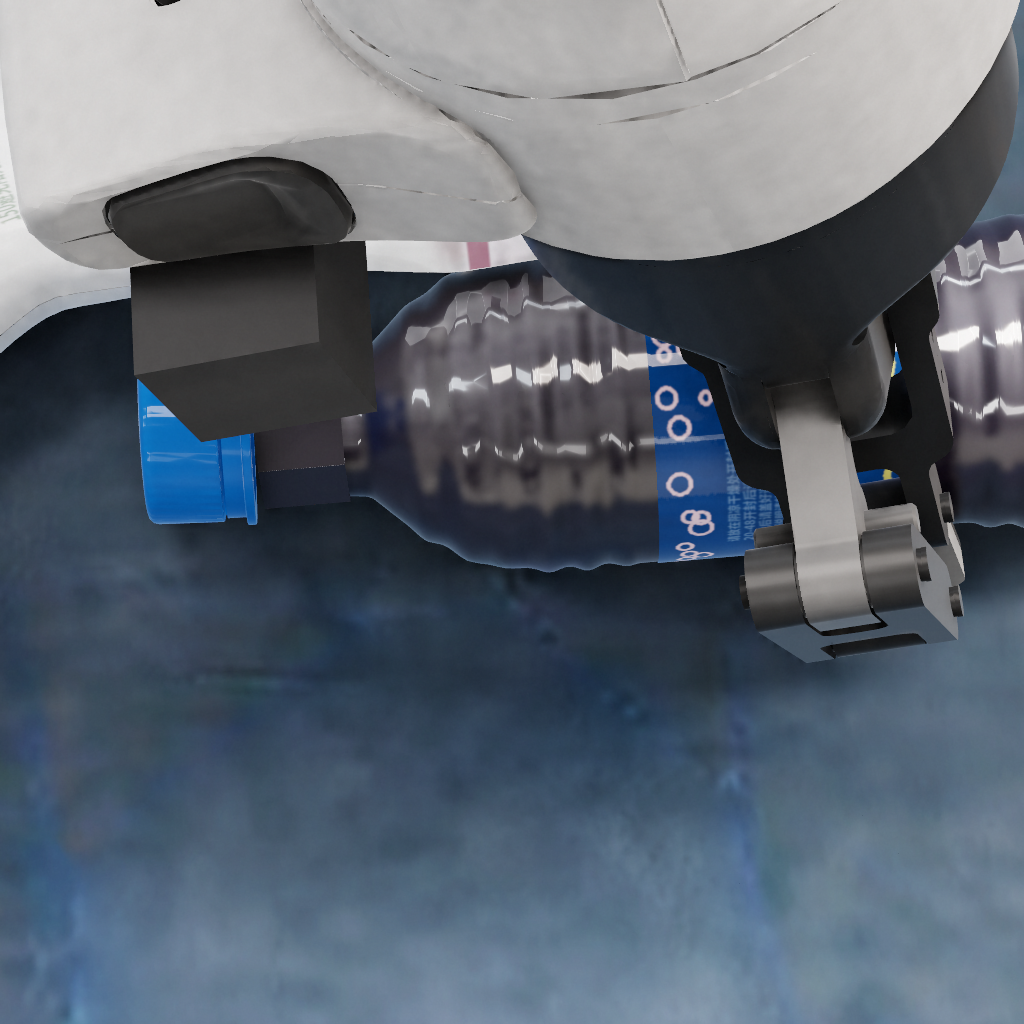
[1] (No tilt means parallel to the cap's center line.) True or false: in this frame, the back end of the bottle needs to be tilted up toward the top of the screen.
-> False
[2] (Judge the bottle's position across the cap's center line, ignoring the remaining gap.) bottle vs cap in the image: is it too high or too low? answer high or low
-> low
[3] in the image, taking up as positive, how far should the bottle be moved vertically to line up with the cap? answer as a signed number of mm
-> +1.0 mm
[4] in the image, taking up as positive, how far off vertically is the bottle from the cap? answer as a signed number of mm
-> -1.0 mm
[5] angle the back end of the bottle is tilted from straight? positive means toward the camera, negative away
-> +3°
